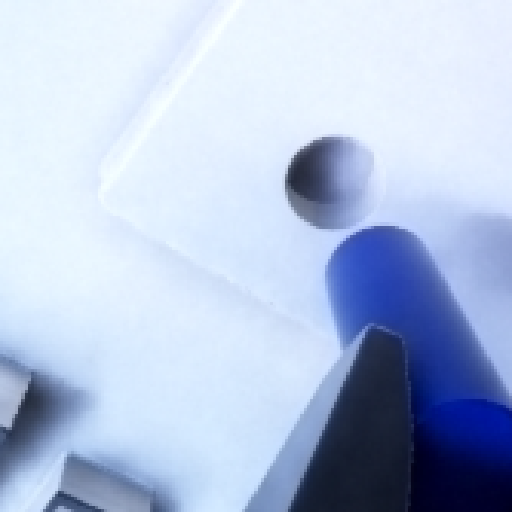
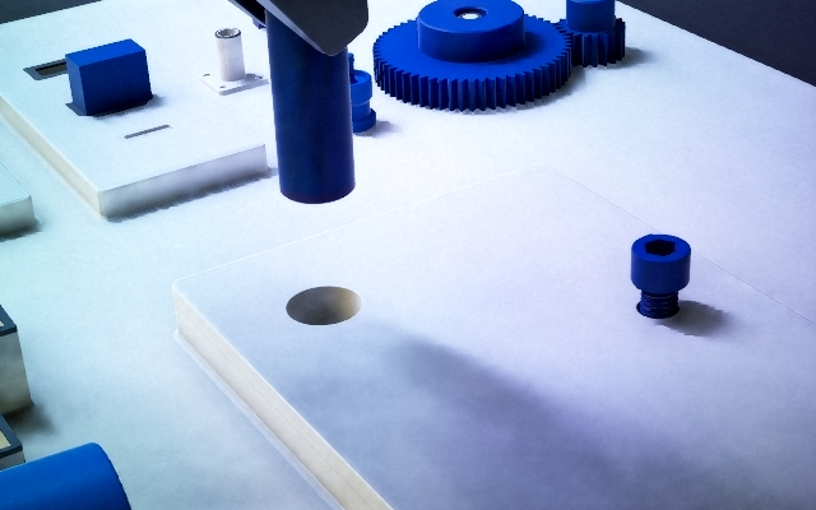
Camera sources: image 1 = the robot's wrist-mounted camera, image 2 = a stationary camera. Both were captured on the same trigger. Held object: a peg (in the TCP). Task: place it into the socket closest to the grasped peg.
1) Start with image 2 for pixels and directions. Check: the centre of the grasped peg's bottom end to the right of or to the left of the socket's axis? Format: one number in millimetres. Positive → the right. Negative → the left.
0.8
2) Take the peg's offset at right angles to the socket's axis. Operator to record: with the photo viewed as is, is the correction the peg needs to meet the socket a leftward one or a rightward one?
Leftward
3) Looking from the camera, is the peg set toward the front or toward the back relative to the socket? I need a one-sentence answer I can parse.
It is set toward the front.
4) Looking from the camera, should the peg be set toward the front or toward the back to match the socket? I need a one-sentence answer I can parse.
It should be set toward the back.
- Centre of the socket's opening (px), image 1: (336, 183)
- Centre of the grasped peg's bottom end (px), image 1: (380, 276)
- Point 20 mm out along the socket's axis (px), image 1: (349, 224)
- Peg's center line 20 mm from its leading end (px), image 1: (405, 339)
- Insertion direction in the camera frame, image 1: [-0.23, -0.28, 0.93]
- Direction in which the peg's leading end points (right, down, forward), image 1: [-0.24, -0.27, 0.93]
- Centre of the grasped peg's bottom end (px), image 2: (317, 188)
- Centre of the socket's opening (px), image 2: (324, 304)
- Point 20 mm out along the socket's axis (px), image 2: (317, 225)
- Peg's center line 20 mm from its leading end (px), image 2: (311, 100)
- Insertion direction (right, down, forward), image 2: [0.05, 0.87, 0.48]
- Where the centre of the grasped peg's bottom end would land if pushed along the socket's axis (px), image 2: (329, 315)
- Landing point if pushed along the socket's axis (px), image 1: (353, 204)
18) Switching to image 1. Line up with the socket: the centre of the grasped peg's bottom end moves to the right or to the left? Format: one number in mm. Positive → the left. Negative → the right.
1.7
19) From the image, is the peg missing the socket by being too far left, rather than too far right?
No
